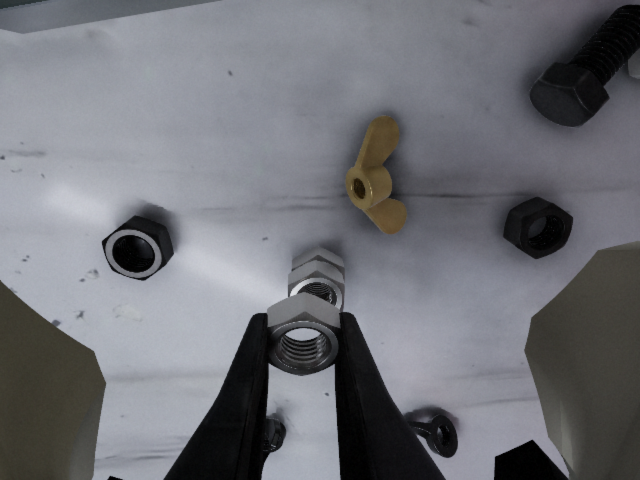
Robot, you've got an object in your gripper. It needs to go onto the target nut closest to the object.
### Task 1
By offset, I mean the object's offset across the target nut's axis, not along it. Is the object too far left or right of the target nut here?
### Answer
left
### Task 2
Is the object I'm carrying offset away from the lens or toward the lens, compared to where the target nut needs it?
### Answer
It's offset toward the lens.
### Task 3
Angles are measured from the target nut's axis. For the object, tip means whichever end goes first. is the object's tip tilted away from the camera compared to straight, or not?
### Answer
no
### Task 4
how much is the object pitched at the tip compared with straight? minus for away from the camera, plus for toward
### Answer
+6°
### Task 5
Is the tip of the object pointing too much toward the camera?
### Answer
Yes
